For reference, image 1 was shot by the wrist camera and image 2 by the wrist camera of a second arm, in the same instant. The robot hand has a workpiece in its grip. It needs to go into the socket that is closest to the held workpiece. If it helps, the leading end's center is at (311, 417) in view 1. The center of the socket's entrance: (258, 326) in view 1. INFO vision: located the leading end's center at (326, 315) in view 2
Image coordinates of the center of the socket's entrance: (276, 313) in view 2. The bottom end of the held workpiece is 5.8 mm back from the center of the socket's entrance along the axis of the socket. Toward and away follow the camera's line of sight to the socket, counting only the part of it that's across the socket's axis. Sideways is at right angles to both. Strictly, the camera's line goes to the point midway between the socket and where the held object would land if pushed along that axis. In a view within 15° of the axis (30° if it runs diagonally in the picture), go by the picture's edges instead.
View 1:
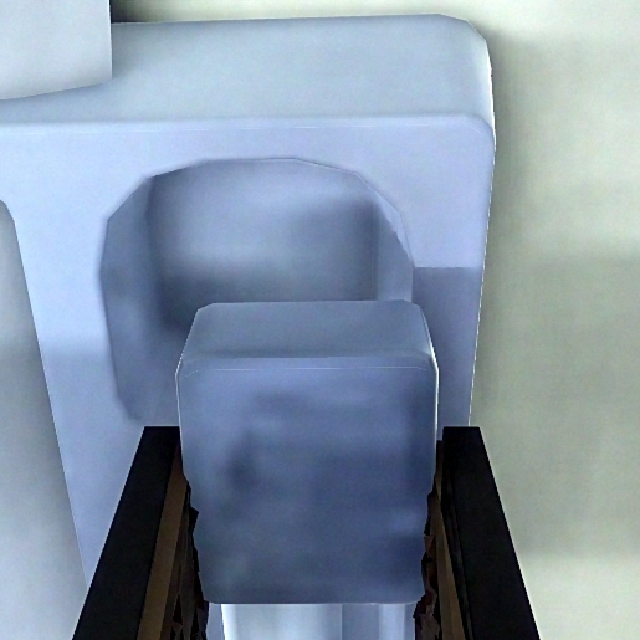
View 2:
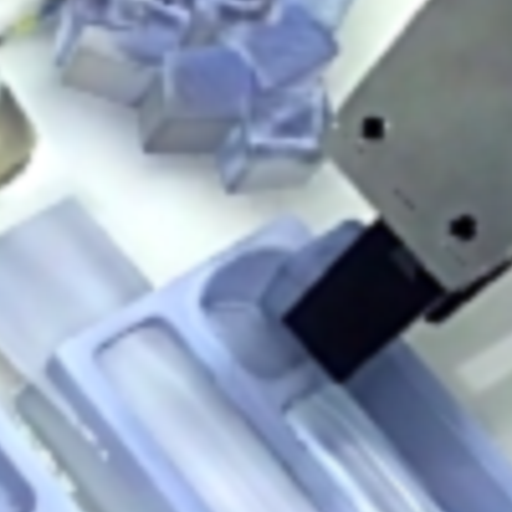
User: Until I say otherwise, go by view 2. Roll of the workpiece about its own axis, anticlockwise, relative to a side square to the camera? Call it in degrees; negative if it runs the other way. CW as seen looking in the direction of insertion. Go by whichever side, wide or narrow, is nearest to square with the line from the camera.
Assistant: -21
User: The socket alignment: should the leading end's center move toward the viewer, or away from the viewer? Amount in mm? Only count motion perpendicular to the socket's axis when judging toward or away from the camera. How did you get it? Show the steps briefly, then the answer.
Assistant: View 2: leading end at (326, 315), socket at (276, 313)
View 1: leading end at (311, 417), socket at (258, 326)
Let g be the gap along the axis, d the offset away from view 2's camera, and s the offset downward in view 2
s ≈ 11.0 mm
In view 2 it looks 6.8 mm out along the axis: 0.71 g + 0.71 d - 0.01 s = 6.8
In view 1 it looks 7.2 mm across the axis (right is positive): 0.95 d + 0.31 s = 7.2
Solving: g = 5.7 mm, d = 4.0 mm
So: toward, 4.0 mm
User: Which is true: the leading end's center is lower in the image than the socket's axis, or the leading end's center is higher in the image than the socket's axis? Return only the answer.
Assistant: lower
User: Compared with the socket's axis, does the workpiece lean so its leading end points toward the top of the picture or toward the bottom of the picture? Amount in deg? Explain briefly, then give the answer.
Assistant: Leading end at (326, 315)
10 mm back along its center line: (344, 288)
If it were straight, that would be at (350, 293)
The difference has a component of 6.9 px toward the top of the picture
At about 3.5 px/mm, that's 6.9 / 3.5 = 2.0 mm
Its rear end leans asin(2.0 / 10) = 12° that way, so its leading end points toward the bottom of the picture
So: down, 12 degrees
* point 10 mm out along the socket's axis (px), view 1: (255, 373)
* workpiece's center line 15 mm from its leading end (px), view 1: (308, 478)
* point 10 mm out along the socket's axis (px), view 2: (298, 291)
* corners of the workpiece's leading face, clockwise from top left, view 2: (250, 306), (323, 261), (405, 324), (330, 371)
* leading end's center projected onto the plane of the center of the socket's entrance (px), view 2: (313, 327)
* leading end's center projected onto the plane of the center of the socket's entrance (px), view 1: (310, 390)
